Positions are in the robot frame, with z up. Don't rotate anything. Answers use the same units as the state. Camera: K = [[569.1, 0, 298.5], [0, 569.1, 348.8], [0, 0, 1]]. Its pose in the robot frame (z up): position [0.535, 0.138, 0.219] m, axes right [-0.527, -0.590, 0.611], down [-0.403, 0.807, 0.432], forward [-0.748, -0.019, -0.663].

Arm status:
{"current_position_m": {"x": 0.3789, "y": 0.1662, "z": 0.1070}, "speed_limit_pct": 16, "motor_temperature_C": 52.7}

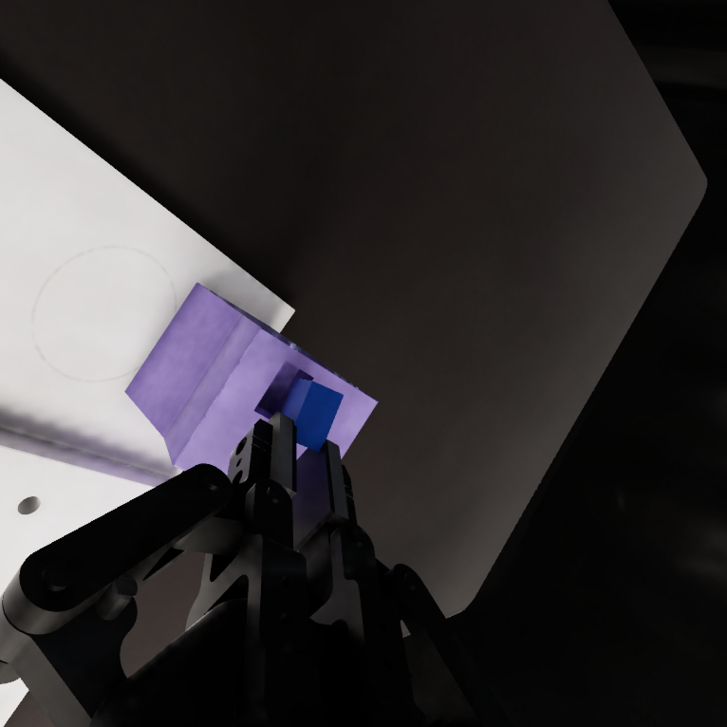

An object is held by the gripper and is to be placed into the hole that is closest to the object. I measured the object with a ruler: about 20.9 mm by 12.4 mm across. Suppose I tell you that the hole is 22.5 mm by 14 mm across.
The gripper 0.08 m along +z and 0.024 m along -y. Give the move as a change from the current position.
{"x": 0.0000, "y": -0.0240, "z": 0.0800}

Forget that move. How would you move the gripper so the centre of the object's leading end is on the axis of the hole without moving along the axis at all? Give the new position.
{"x": 0.3824, "y": 0.1639, "z": 0.1054}
